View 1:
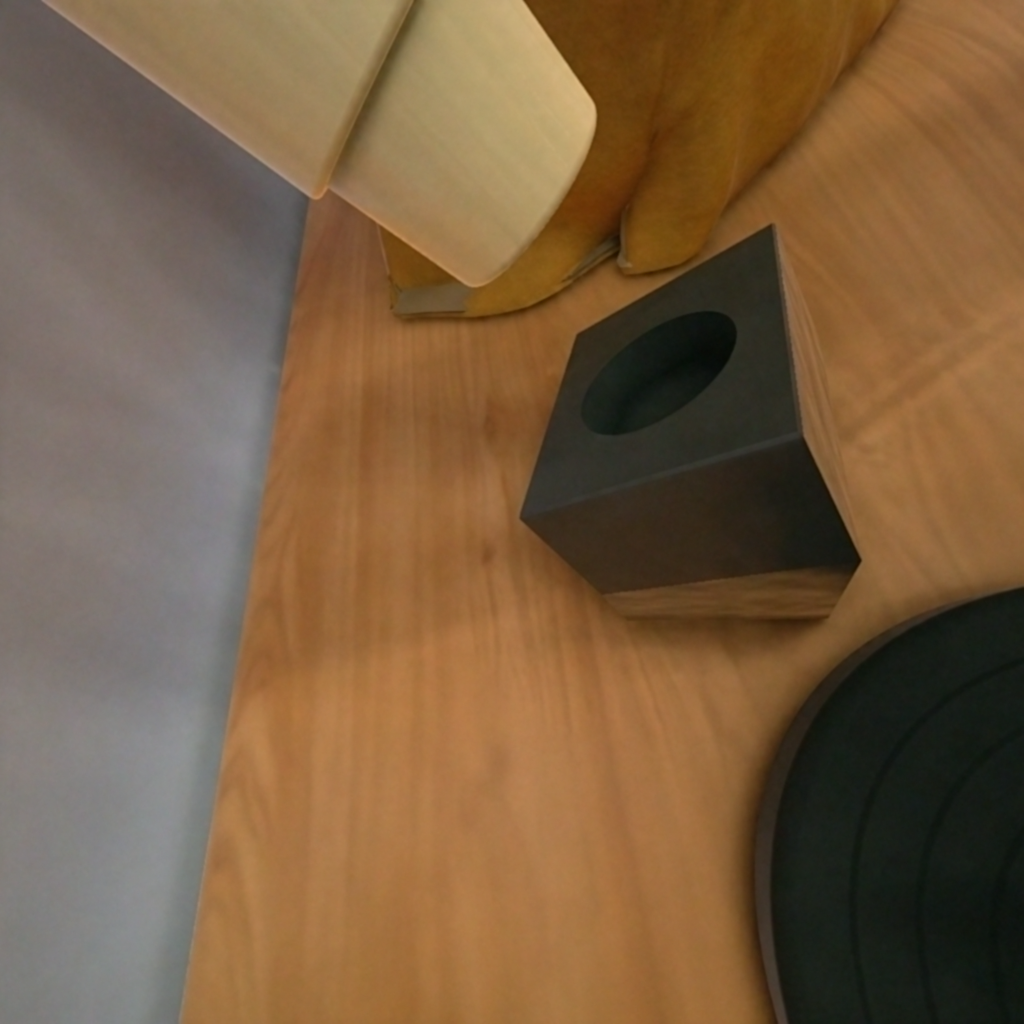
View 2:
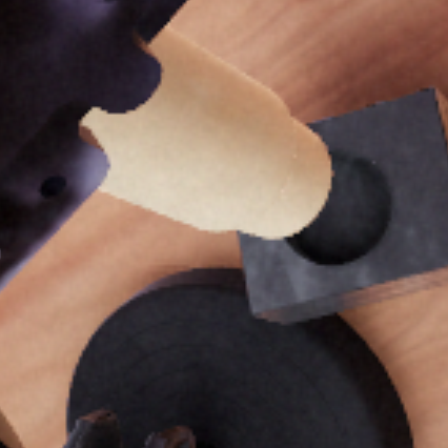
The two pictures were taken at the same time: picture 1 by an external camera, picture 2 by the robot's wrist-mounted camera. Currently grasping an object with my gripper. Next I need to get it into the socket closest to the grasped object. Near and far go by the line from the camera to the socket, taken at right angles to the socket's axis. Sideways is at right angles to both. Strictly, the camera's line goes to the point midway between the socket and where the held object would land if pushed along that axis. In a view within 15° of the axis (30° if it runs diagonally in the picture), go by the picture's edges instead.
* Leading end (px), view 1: [527, 204]
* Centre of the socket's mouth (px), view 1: [650, 371]
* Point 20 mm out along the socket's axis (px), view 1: [584, 270]
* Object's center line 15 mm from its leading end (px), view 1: [429, 108]
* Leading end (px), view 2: [282, 182]
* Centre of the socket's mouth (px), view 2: [334, 207]
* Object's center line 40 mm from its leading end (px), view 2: [174, 129]
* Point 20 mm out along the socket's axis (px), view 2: [308, 193]
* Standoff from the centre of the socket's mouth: 31.9 mm
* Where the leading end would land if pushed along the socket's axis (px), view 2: [325, 206]
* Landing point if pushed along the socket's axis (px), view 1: [645, 381]
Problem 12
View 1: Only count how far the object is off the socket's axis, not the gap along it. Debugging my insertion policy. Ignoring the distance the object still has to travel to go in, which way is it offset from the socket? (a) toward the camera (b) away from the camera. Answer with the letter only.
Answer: a
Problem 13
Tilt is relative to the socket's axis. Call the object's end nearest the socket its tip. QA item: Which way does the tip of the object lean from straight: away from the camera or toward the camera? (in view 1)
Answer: The tip leans 7° away from the camera.
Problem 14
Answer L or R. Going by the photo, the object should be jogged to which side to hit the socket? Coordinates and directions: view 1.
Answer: R
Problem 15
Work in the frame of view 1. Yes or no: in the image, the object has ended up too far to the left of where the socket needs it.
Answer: Yes
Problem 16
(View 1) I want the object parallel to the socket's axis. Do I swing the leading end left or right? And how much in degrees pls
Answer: Left, 11°
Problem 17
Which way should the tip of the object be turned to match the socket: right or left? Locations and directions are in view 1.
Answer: Left
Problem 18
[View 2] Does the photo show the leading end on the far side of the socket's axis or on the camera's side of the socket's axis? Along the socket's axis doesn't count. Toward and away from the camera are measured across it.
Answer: Far side
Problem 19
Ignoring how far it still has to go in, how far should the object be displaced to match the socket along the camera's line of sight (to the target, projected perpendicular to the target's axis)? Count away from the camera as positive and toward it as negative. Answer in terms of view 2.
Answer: -2.0 mm
